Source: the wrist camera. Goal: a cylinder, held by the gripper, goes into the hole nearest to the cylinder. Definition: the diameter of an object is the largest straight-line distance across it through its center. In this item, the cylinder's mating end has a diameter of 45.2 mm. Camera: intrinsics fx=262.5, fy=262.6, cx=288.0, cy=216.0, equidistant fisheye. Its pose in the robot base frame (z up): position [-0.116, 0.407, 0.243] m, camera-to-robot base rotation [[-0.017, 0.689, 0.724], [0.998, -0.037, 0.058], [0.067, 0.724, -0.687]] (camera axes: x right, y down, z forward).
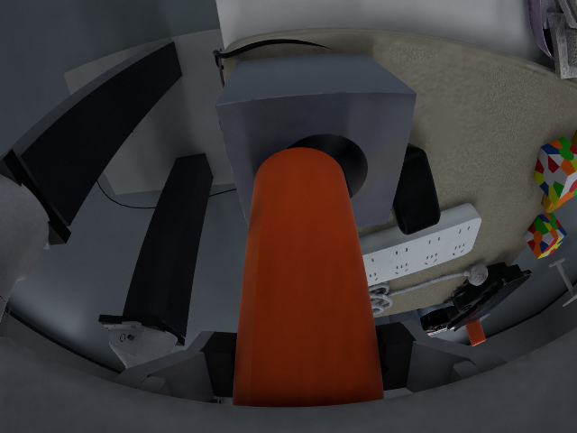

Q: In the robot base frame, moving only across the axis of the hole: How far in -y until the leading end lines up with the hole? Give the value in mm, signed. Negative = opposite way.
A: -11.6

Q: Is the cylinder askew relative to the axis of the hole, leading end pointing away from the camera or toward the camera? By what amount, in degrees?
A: 0°

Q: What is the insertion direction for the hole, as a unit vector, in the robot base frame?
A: [0.00, 0.00, -1.00]

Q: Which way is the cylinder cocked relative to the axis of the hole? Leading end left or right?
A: Right

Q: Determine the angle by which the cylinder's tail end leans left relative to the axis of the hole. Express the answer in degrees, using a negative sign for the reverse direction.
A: 4

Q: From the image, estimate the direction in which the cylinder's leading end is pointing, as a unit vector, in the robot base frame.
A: [-0.02, 0.06, -1.00]

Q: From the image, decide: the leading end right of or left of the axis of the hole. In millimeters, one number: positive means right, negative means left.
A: -11.8

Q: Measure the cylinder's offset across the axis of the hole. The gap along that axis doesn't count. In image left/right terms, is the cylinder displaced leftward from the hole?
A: Yes

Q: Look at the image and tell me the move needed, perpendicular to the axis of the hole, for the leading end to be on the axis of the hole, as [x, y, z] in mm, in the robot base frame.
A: [-2.1, 11.6, 0.0]
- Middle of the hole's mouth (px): [321, 175]
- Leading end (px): [299, 184]
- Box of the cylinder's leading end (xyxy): [254, 146, 344, 215]
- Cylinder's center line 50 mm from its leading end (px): [304, 271]
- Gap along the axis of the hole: 4.2 mm
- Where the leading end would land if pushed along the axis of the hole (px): [299, 179]
